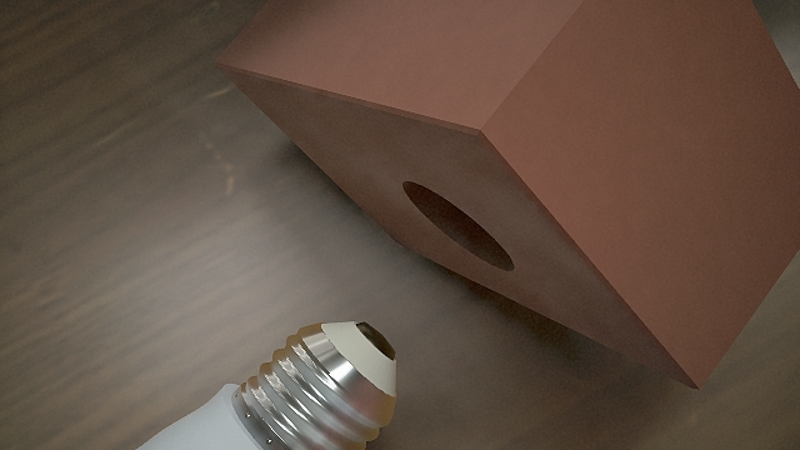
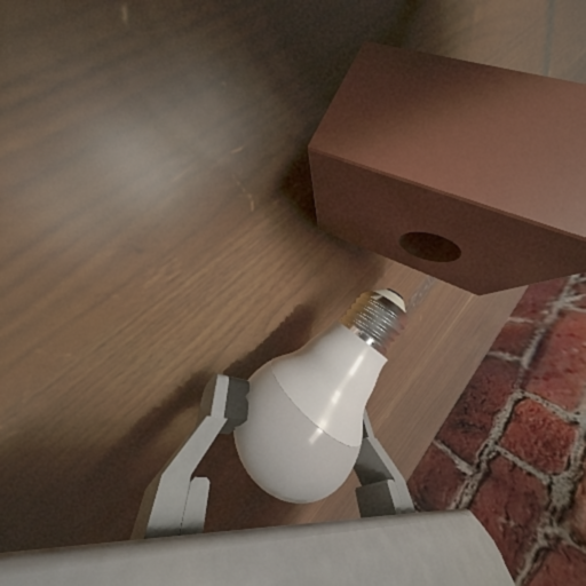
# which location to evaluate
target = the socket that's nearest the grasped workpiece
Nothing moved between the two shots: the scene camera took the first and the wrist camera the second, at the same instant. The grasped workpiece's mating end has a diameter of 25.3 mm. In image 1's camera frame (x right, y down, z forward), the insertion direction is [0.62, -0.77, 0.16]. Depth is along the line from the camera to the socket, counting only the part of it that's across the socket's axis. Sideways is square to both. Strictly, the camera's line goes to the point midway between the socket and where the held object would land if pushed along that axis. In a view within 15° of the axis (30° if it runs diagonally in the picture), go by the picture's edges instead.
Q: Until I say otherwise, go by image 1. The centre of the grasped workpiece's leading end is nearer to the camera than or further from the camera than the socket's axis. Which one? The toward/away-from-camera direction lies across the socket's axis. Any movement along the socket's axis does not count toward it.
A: further

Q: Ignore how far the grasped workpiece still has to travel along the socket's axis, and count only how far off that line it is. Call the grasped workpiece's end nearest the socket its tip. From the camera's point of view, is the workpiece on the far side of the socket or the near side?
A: The far side

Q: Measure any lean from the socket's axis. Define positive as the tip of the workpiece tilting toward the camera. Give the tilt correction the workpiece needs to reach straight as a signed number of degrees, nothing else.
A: -10

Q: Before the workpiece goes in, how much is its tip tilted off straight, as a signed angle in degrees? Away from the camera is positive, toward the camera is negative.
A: -10°
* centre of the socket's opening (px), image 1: (457, 226)
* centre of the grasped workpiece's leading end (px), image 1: (382, 334)
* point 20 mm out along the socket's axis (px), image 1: (391, 309)
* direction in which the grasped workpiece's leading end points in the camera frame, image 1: [0.69, -0.72, -0.01]
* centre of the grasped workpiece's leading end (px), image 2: (395, 292)
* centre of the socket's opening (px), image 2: (427, 247)
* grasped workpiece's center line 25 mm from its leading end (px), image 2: (363, 333)
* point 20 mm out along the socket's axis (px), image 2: (409, 286)
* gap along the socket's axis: 24.3 mm
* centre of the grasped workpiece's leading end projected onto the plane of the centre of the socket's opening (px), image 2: (417, 248)
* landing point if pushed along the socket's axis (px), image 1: (460, 235)

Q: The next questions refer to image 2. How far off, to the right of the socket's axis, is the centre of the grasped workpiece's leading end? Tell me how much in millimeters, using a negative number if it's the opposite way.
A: -4.0

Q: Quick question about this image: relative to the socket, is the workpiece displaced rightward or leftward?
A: It's displaced leftward.
